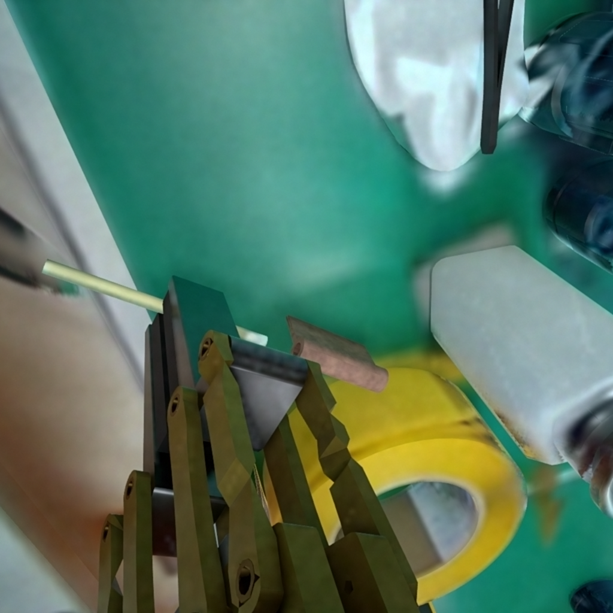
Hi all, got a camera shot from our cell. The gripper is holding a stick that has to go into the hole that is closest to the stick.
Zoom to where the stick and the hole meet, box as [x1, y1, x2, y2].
[210, 290, 320, 400]
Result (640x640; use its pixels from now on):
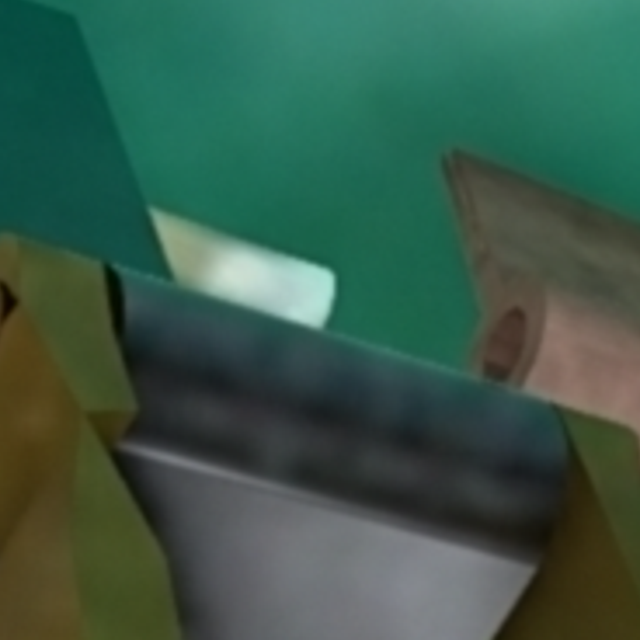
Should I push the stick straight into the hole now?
No. Shift the stick 2.0 mm toward the top of the picture and 2.6 mm nearer to the camera. Then slide it straight in.
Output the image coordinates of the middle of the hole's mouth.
(505, 346)
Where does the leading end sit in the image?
(317, 305)
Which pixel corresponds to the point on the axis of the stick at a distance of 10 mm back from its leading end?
(193, 262)
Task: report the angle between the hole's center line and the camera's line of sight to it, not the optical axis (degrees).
65°
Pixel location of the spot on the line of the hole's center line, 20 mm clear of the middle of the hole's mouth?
(266, 257)
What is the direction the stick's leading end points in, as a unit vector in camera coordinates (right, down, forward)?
[0.85, 0.33, 0.41]
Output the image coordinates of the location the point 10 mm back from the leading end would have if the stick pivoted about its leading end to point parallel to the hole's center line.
(194, 260)
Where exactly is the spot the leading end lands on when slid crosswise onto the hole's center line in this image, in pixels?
(339, 284)
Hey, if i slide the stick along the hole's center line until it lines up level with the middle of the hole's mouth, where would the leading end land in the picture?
(482, 366)
